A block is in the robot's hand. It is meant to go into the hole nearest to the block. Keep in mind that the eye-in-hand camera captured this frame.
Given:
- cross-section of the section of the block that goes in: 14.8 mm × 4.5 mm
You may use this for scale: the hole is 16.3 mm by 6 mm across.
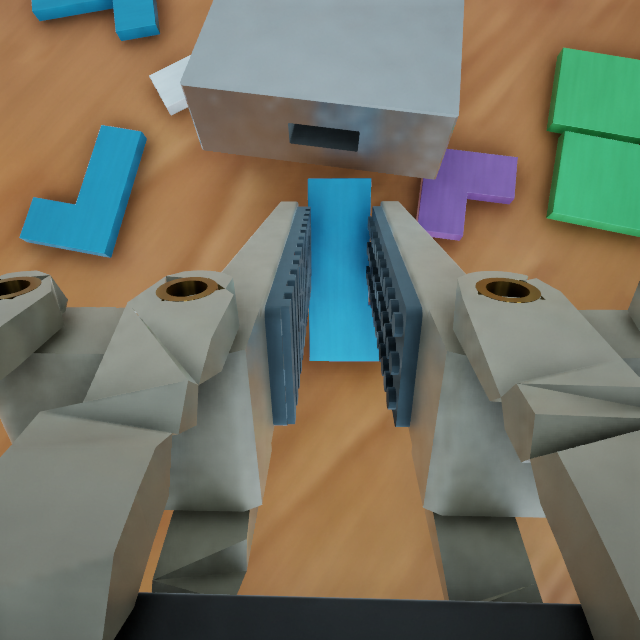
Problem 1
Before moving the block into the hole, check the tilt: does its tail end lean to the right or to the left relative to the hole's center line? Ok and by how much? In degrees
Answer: 12° right
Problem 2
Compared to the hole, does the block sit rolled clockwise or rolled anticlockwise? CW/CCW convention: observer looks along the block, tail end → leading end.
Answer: clockwise
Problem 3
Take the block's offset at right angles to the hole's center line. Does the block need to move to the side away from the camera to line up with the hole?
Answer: No
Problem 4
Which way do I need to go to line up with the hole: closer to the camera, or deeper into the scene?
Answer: Closer to the camera.
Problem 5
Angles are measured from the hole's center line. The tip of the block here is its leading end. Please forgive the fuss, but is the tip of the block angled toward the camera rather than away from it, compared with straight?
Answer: Yes
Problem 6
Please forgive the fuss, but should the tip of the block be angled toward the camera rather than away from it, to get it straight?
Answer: No
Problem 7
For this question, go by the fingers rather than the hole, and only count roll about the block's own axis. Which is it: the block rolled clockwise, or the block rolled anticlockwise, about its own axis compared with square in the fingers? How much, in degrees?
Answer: 1° clockwise
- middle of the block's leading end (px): (339, 178)
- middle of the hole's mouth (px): (323, 137)
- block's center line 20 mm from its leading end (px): (338, 263)
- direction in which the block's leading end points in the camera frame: [0.00, -0.97, -0.24]
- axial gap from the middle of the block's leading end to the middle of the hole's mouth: 6.0 mm
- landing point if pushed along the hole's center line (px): (342, 159)
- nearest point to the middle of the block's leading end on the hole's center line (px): (319, 157)
